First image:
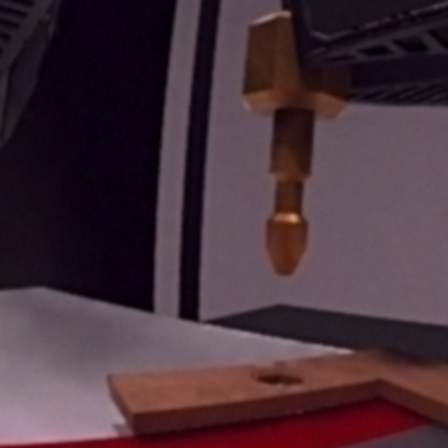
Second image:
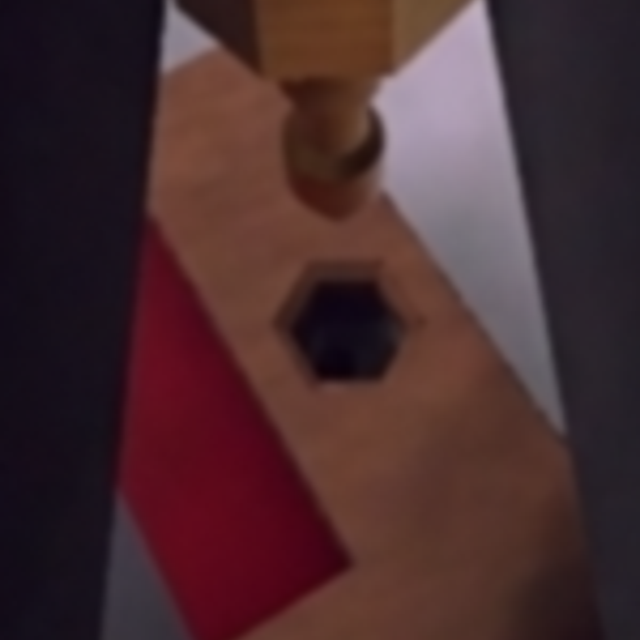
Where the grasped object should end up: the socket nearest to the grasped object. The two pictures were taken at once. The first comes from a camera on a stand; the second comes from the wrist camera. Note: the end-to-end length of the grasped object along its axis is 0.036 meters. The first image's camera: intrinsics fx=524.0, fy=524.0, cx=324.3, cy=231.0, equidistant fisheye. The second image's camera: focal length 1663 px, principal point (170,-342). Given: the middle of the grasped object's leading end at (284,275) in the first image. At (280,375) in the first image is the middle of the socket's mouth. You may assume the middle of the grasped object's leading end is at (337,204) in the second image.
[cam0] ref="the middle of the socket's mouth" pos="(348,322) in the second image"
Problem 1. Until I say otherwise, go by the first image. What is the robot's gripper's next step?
It's lined up and straight, so push it straight in.
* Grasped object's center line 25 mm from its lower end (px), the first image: (295,102)
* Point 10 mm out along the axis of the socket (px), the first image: (283,309)
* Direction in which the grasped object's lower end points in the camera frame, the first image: [-0.06, 1.00, 0.00]
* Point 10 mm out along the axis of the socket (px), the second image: (340,246)
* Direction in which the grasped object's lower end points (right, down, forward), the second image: [0.10, 0.74, 0.67]
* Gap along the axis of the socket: 15 mm
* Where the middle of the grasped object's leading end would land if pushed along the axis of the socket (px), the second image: (348,321)
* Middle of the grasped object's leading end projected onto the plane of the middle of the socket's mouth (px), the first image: (279,375)
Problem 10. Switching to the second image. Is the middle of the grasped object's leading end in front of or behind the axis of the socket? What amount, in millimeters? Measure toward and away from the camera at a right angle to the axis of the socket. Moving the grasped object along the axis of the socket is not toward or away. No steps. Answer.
0 mm
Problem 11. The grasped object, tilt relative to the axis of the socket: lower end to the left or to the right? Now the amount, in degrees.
Left, 1 deg
